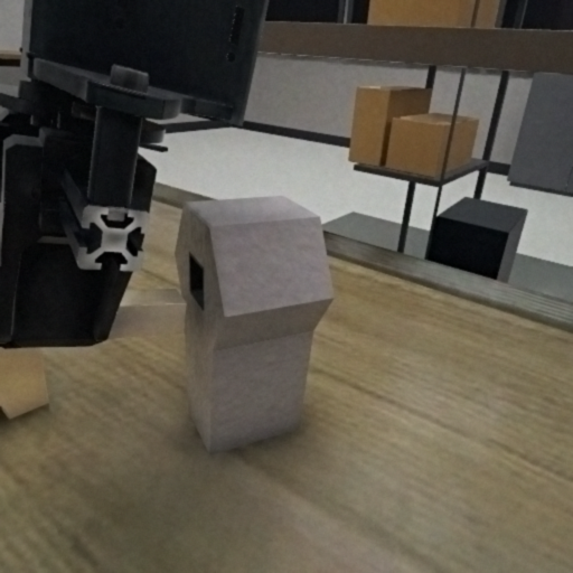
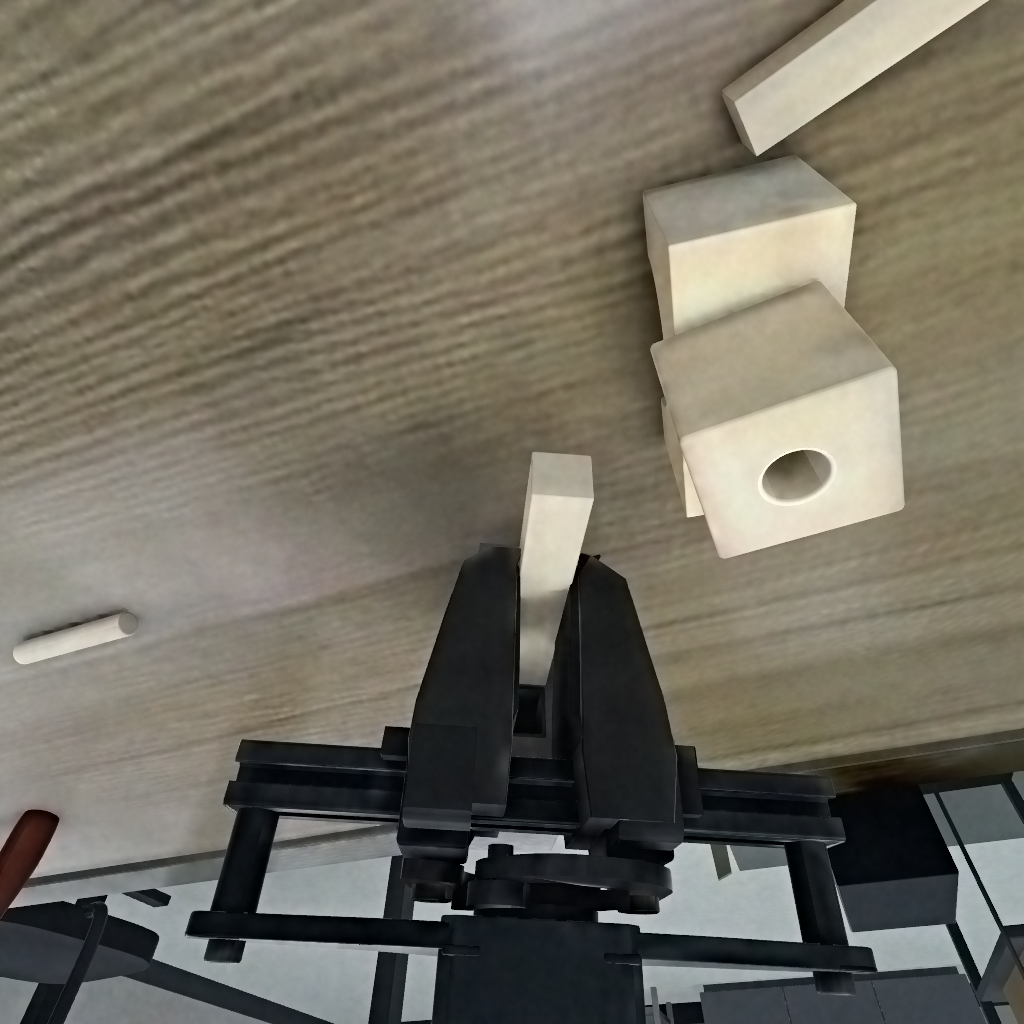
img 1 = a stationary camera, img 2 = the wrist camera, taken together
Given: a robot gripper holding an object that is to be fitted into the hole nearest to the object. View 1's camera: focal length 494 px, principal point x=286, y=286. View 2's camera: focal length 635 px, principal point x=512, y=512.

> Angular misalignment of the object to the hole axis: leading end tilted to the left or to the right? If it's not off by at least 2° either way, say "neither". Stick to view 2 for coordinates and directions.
neither

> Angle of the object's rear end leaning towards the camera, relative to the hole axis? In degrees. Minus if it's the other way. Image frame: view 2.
8

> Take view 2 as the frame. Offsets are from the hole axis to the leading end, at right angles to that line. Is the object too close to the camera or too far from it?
Too far
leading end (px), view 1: x=179, y=310
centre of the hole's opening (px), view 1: x=196, y=280
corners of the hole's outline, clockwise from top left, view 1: x=190, y=255, x=202, y=269, x=203, y=307, x=190, y=290
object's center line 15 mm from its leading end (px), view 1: x=127, y=313
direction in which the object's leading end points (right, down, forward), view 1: [0.86, -0.02, 0.51]
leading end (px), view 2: x=525, y=665
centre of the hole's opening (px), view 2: x=517, y=710
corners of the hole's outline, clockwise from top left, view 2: x=494, y=687, x=541, y=690, x=542, y=734, x=492, y=731
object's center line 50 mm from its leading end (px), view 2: x=548, y=543
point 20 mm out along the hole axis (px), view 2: x=527, y=662
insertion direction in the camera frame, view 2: [-0.10, 0.74, 0.67]
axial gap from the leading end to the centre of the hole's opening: 4.8 mm
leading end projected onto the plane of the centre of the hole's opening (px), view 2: x=523, y=676
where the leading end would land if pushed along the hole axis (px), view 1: x=195, y=308

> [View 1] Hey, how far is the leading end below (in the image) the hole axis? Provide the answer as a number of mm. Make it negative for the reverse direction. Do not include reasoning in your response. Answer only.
7.8

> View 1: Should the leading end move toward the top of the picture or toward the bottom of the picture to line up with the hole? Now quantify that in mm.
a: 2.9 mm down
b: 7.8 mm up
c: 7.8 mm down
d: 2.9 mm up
b

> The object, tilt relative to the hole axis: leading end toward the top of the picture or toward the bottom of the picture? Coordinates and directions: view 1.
down
